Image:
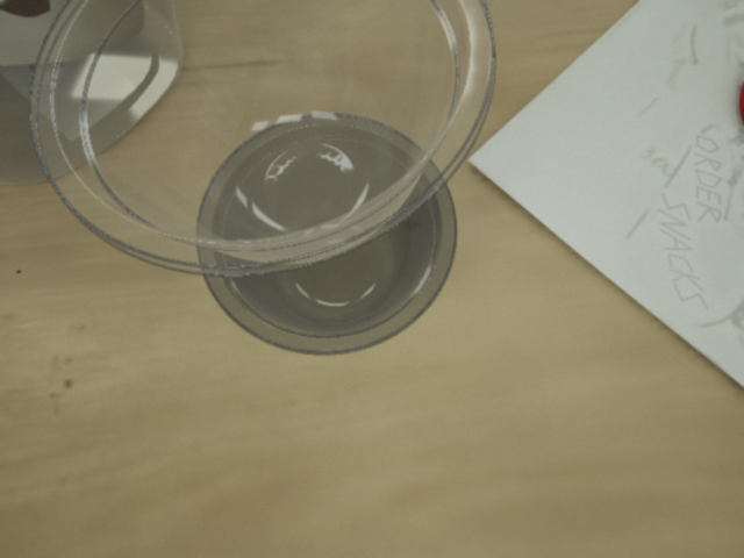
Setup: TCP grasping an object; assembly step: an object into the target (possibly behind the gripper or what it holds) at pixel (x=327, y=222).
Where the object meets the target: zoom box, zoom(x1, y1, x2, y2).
zoom(80, 0, 520, 440)
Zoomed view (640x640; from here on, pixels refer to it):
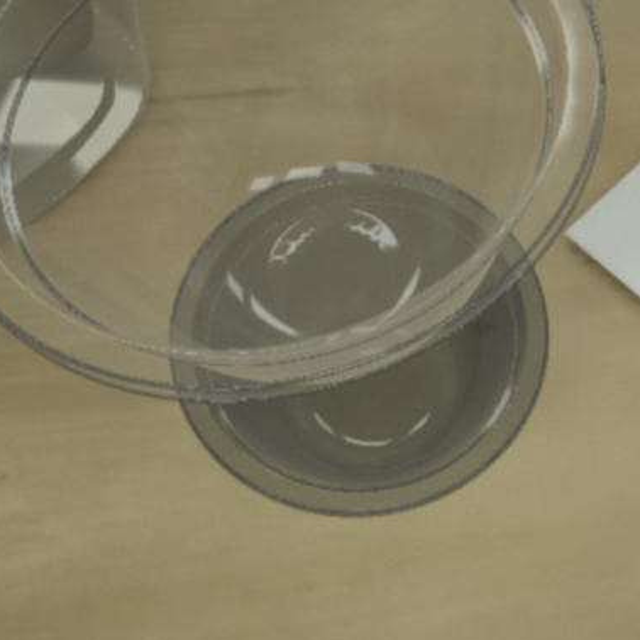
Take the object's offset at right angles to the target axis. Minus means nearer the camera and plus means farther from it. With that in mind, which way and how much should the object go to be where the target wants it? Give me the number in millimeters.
-4.3 mm
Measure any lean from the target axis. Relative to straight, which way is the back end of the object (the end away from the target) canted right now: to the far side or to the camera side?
Far side
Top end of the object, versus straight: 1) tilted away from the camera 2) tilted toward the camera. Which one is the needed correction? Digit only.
2
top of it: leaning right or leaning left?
left
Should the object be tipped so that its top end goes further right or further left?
right
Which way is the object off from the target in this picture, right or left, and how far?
Left, 2.7 mm
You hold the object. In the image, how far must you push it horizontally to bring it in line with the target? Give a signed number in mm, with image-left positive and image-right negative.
-2.7 mm
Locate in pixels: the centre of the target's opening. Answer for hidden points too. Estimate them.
(359, 323)
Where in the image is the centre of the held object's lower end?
(334, 268)
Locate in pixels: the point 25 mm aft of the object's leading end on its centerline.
(307, 198)
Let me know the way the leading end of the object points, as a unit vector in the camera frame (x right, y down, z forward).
[0.07, 0.31, 0.95]
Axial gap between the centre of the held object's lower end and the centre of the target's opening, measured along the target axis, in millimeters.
21.4 mm
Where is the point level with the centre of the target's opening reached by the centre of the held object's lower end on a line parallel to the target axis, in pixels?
(345, 310)
